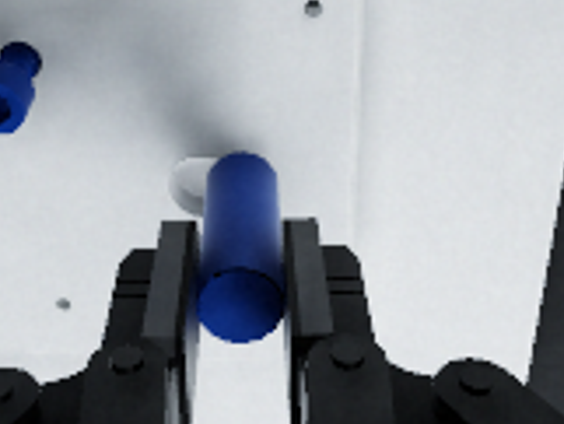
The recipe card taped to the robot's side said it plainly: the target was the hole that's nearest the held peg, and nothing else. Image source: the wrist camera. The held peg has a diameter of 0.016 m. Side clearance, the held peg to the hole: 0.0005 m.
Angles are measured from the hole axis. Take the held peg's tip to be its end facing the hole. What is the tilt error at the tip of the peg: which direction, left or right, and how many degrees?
Left, 3°
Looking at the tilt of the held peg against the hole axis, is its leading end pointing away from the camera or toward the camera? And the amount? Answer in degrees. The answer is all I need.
11 deg away
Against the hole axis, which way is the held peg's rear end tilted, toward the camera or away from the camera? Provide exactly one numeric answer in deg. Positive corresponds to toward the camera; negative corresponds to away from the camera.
11
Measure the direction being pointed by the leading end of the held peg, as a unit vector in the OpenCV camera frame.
[-0.02, -0.41, 0.91]
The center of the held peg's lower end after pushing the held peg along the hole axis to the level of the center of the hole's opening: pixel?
(243, 175)
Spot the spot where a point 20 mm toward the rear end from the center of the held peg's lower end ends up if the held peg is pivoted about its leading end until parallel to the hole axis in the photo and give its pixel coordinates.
(233, 242)
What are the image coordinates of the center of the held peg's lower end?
(242, 183)
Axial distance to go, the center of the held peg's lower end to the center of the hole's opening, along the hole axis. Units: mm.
3.3 mm
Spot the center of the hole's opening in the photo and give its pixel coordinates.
(205, 188)
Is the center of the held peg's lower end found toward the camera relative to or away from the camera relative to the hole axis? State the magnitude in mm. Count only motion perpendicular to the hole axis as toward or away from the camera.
5.4 mm toward
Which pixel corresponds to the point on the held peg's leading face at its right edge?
(277, 189)
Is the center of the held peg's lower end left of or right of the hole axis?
right
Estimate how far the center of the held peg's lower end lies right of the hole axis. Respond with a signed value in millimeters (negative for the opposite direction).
7.8
